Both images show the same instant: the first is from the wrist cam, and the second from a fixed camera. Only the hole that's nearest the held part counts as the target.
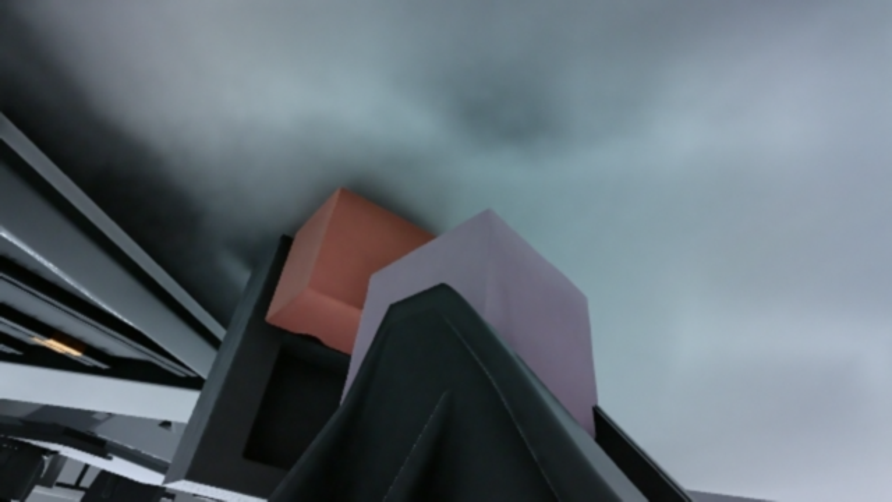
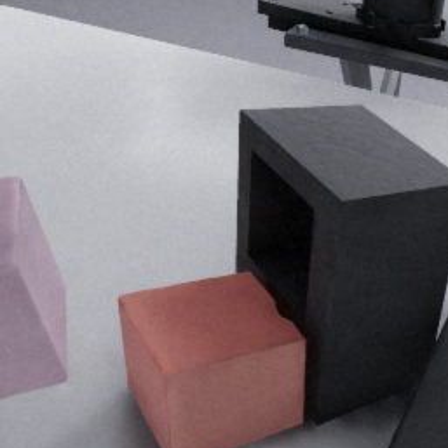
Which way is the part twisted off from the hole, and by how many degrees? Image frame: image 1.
Clockwise, 3°

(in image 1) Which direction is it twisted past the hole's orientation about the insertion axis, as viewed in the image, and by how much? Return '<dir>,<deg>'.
clockwise,3

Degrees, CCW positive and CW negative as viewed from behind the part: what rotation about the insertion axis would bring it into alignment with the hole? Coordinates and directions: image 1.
3°

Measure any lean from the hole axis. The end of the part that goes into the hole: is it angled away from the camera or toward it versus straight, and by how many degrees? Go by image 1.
Toward the camera, 16°
